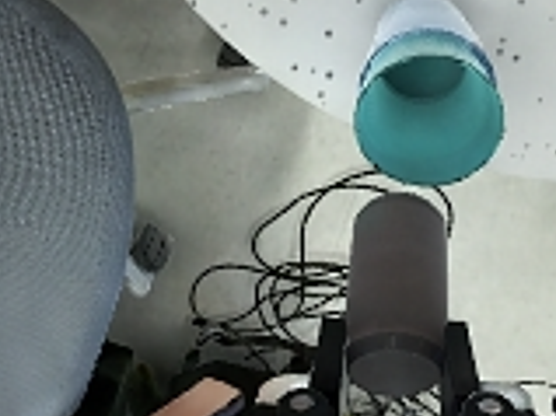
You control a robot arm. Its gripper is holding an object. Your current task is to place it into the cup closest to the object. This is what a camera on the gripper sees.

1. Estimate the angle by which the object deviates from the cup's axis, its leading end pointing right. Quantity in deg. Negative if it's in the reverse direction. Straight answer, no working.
3

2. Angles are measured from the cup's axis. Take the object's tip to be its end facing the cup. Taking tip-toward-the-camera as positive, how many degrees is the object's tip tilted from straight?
13 degrees

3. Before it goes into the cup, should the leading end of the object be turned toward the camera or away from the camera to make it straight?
away

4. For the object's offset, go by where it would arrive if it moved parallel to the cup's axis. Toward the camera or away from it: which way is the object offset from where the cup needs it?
Away

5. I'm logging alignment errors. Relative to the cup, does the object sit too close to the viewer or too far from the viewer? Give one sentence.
It sits too far from the viewer.

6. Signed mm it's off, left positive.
10.4 mm

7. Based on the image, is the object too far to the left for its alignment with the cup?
Yes
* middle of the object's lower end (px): (400, 220)
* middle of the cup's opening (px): (429, 124)
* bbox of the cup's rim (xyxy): [357, 57, 500, 184]
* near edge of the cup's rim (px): (426, 57)
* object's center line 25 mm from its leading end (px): (397, 285)
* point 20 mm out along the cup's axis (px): (432, 153)
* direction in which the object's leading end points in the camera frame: [0.05, -0.78, 0.63]

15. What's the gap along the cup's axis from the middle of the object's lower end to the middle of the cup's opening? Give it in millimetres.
Unclear from this far: probably 19 to 42 mm. A closer look would settle it.
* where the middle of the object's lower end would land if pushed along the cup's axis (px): (399, 175)
